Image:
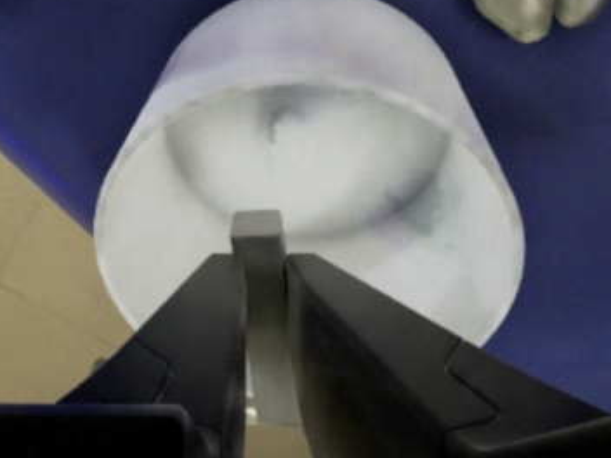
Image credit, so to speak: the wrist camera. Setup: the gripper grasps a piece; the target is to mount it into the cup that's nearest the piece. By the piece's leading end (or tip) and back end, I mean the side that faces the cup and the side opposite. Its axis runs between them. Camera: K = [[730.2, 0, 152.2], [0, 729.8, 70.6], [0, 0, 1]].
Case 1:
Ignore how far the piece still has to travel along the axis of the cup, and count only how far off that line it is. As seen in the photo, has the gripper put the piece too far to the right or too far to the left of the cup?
It has put it too far to the left.
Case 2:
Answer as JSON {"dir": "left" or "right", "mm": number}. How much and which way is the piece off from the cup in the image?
{"dir": "left", "mm": 3.6}
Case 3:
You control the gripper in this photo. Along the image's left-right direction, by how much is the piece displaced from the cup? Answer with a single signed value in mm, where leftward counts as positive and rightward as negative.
+3.6 mm
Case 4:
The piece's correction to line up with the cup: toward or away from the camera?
Toward
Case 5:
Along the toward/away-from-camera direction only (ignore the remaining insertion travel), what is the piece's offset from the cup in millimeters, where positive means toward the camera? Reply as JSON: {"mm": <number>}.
{"mm": -1.0}
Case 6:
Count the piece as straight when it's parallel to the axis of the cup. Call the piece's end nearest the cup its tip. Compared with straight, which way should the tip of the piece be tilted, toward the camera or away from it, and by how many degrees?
Toward the camera, 6.4°
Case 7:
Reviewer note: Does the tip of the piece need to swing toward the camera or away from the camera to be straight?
The tip needs to swing 6.4° toward the camera.
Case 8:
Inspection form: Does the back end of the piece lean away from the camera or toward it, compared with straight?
The back end leans 6.4° toward the camera.
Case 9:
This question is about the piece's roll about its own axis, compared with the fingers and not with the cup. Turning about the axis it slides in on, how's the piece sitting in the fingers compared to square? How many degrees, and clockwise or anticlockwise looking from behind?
7.6 degrees anticlockwise
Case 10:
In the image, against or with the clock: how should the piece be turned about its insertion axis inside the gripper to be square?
with the clock
